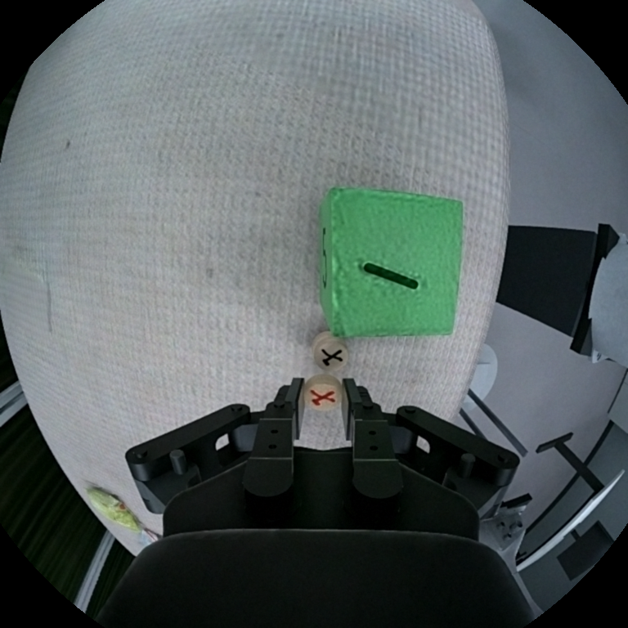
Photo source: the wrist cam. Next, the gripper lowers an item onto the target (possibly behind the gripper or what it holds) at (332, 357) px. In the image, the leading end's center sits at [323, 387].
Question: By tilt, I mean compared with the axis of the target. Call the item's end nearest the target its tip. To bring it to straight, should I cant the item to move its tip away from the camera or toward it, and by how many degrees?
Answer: Tip away from the camera, 6.8°

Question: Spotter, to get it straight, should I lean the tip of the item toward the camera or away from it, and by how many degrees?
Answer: Away from the camera, 6.8°

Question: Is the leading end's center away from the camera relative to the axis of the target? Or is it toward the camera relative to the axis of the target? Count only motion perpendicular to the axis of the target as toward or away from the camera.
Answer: Away

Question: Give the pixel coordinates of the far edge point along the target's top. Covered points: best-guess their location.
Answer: [334, 372]

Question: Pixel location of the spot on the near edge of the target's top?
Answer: [329, 342]

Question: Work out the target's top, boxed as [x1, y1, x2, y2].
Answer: [315, 342, 348, 372]

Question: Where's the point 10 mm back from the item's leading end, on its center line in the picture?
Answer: [323, 398]

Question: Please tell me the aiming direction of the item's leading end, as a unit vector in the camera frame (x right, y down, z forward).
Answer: [0.04, -0.42, 0.91]

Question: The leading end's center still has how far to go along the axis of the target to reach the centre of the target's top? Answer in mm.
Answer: 20.8 mm

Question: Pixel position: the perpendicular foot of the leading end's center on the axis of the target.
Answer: [335, 372]

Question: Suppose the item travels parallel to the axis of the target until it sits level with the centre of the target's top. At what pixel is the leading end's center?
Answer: [321, 371]

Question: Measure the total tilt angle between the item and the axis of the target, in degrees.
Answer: 8.9 degrees
